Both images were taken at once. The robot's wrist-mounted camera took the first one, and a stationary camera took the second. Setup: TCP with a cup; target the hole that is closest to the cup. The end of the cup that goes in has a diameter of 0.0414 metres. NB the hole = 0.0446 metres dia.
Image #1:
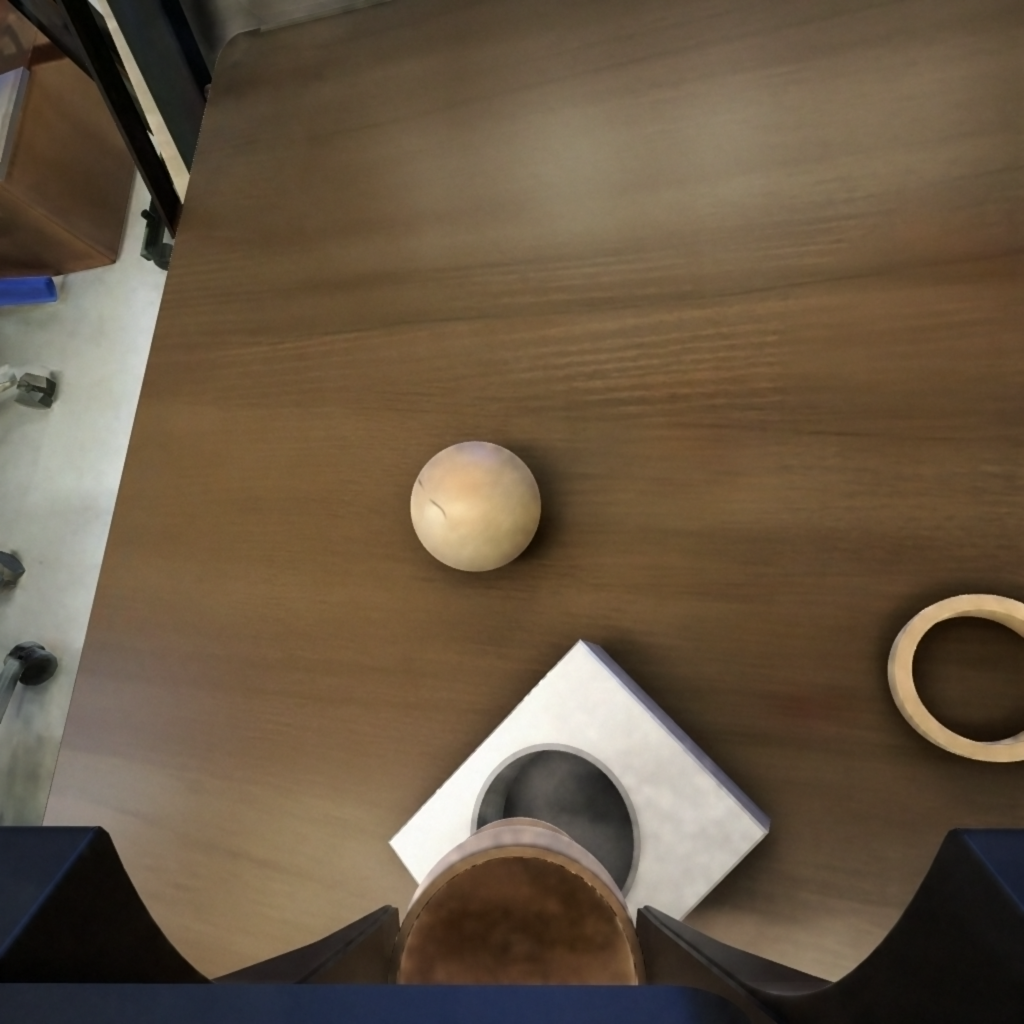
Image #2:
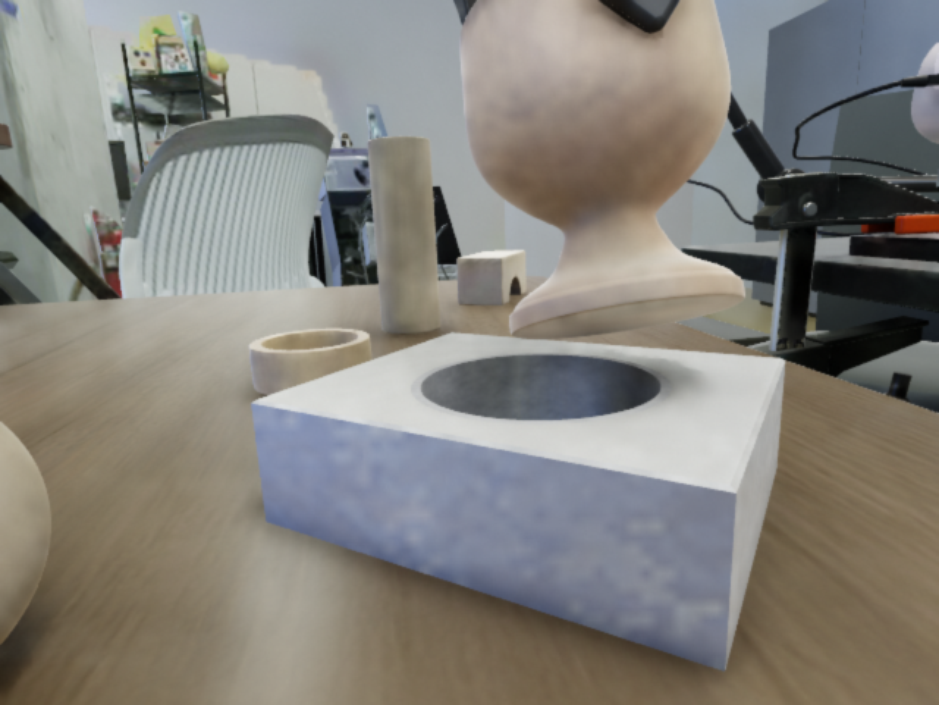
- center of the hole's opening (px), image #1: (552, 835)
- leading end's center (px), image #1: (518, 904)
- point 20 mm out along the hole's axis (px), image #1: (528, 848)
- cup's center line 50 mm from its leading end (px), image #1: (517, 973)
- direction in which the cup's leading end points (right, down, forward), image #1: [0.01, 0.26, 0.97]
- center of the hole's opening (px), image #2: (537, 381)
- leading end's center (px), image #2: (623, 320)
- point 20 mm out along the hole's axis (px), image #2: (536, 275)
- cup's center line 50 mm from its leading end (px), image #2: (584, 62)
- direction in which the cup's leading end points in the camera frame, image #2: [0.12, 0.99, -0.10]
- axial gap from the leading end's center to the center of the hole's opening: 11.3 mm
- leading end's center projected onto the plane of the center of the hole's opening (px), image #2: (622, 380)
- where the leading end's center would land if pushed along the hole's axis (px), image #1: (533, 894)
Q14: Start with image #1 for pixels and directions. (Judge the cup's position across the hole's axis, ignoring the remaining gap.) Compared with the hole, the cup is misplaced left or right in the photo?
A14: Left
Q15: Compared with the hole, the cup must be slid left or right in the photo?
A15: Right
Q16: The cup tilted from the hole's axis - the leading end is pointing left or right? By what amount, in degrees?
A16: left, 19°
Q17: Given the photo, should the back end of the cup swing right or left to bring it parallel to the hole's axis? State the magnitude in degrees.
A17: left, 19°
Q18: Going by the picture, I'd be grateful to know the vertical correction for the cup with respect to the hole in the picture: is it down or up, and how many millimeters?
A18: Up, 14.6 mm
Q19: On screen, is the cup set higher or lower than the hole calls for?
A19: lower
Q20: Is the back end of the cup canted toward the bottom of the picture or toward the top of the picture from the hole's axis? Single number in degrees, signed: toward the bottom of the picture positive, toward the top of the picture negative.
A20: 0
